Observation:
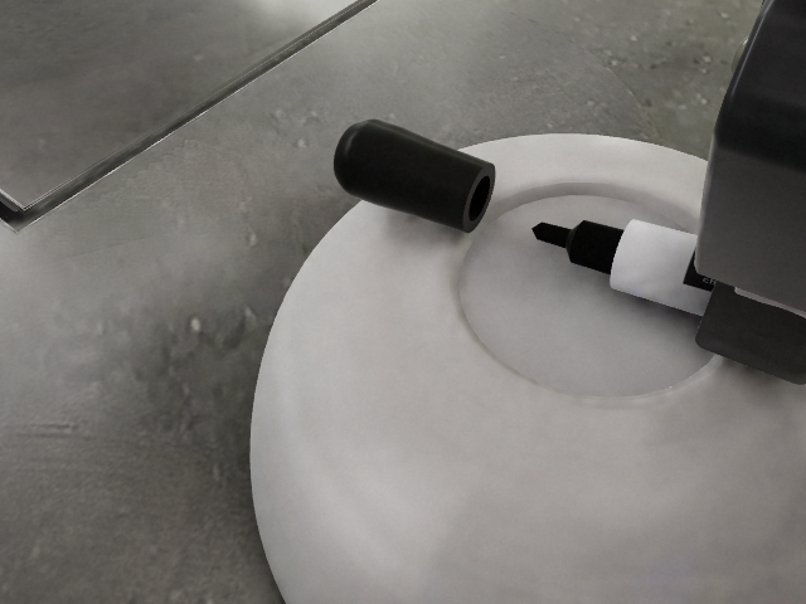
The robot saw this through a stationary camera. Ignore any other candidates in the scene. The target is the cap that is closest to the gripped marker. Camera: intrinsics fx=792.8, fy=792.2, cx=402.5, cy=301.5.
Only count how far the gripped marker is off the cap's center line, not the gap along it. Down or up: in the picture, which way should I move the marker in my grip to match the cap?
up
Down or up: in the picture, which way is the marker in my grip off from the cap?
down
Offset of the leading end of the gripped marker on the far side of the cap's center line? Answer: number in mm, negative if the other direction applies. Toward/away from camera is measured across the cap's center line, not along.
4
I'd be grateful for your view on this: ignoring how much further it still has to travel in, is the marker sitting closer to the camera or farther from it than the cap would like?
farther
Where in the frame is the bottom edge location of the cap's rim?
(471, 221)
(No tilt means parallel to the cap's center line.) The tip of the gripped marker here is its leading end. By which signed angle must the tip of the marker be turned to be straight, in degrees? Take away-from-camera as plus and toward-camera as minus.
-5°
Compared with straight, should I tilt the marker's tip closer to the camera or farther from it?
Closer to the camera.
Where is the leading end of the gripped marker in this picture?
(531, 228)
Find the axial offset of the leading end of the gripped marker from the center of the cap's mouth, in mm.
13
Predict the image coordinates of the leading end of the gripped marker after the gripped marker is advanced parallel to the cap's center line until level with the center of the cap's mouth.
(480, 210)
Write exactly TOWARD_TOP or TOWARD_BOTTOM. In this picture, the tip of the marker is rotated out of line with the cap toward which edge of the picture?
TOWARD_BOTTOM
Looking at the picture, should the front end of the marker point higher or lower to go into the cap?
higher
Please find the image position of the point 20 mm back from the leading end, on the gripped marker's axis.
(618, 252)
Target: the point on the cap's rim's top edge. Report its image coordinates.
(487, 175)
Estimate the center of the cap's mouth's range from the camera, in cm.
17.9 cm
